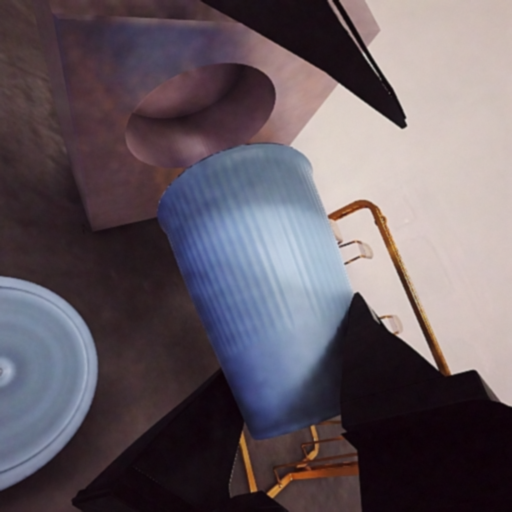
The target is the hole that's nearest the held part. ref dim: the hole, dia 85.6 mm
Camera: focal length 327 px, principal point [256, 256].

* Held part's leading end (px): [237, 201]
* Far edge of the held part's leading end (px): [250, 233]
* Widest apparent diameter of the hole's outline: 158 px
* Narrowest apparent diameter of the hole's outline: 92 px
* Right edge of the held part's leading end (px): [312, 172]
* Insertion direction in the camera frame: [-0.38, -0.92, 0.14]
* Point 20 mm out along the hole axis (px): [217, 156]

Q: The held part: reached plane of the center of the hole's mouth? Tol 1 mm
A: No
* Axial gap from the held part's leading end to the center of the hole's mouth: 47.8 mm
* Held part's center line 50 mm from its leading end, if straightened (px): [273, 288]
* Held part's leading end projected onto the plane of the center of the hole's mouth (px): [206, 124]

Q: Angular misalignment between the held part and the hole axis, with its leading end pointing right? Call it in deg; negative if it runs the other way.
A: 1

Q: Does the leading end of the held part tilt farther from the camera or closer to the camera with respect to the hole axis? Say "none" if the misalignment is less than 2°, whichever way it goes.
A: Farther

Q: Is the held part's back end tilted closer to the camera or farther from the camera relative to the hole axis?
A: Closer

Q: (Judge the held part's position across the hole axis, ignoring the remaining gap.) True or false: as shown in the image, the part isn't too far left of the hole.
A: True
